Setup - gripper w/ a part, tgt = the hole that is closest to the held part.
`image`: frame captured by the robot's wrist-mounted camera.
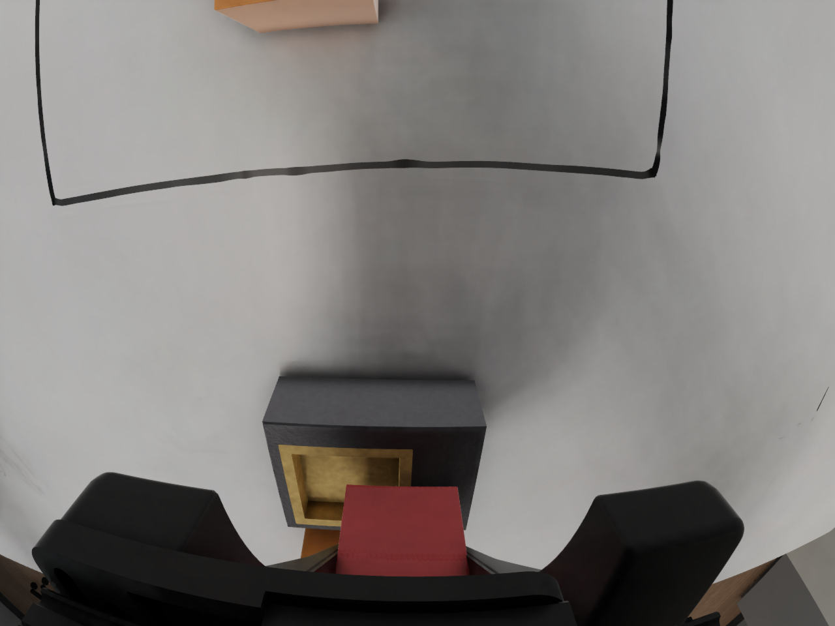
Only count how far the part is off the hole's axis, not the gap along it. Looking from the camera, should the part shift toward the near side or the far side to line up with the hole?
Far side

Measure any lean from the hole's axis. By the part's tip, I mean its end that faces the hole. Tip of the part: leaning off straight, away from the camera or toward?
Away

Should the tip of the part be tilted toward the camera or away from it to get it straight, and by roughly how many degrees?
Toward the camera, 3°

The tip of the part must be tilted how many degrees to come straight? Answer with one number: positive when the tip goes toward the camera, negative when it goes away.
+3°

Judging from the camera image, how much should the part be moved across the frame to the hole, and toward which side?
21.3 mm toward the left
